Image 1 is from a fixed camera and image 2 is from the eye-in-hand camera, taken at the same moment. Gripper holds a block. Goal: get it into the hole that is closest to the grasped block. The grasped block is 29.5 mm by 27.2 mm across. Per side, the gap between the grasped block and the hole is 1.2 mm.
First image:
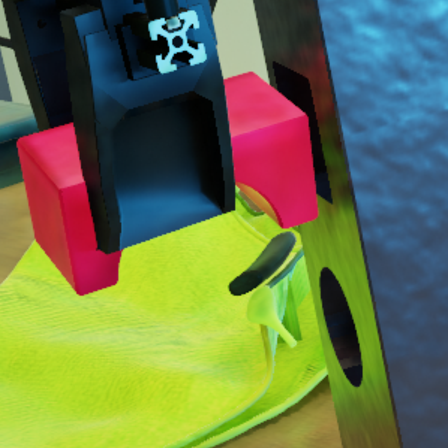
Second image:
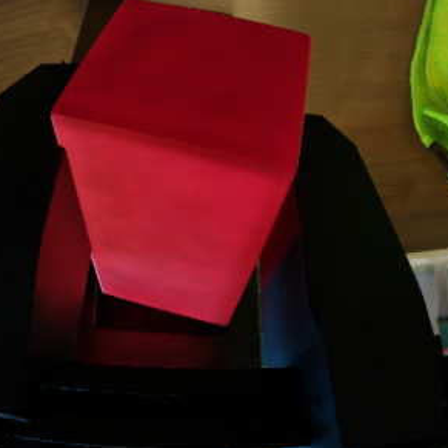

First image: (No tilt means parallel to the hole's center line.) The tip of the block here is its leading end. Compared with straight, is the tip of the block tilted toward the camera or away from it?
The tip is tilted 7.4° away from the camera.
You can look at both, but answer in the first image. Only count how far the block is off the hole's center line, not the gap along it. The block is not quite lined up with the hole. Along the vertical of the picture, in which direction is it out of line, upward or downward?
Downward
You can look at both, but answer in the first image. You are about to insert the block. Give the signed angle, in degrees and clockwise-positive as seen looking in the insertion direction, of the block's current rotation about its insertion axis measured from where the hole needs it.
+14.4°
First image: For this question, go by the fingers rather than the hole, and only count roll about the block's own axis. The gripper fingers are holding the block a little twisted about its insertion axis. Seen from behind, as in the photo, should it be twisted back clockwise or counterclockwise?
Counterclockwise
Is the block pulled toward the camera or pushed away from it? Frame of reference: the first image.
pushed
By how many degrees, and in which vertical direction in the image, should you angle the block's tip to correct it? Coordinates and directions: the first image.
2.8° down
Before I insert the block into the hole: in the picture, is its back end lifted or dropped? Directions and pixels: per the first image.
Dropped
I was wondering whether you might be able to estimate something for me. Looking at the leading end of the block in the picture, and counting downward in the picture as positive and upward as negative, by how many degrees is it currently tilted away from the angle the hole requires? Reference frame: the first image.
-2.8°
